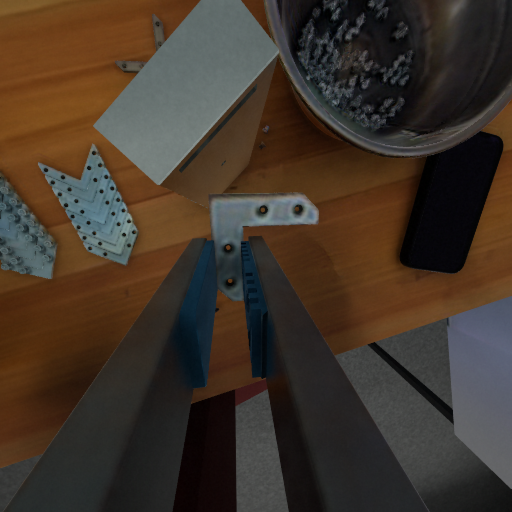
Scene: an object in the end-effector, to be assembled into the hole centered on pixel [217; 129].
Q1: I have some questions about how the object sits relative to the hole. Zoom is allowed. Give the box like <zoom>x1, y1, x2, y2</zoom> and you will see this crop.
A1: <zoom>0, 0, 310, 310</zoom>
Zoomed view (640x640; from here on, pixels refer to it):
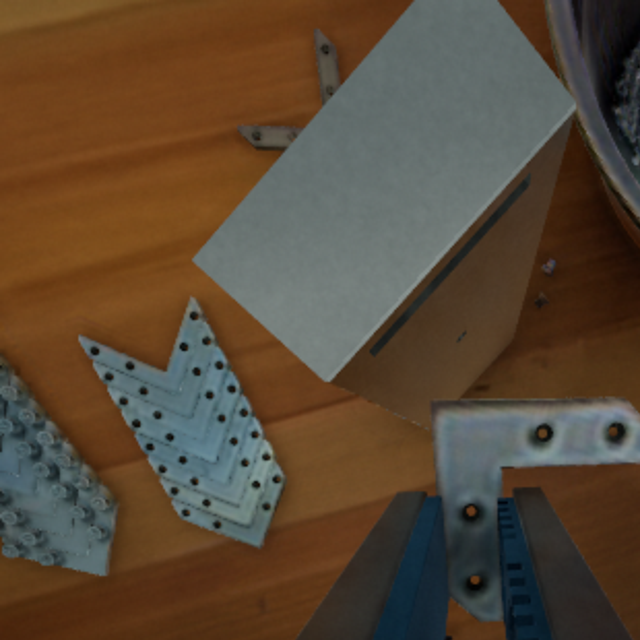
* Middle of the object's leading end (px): x=430, y=400
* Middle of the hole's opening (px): x=449, y=267
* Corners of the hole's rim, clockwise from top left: x=532, y=170, x=529, y=185, x=374, y=356, x=368, y=351
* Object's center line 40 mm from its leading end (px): x=576, y=537
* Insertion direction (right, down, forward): [-0.71, -0.67, -0.21]
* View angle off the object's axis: 81°
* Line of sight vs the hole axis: 72°
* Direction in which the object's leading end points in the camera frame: [-0.72, -0.66, -0.21]
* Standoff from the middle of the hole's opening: 12 mm
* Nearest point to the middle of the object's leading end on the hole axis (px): x=499, y=320
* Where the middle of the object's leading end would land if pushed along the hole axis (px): x=380, y=352

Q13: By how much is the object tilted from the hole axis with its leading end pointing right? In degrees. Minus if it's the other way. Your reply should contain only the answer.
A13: -1
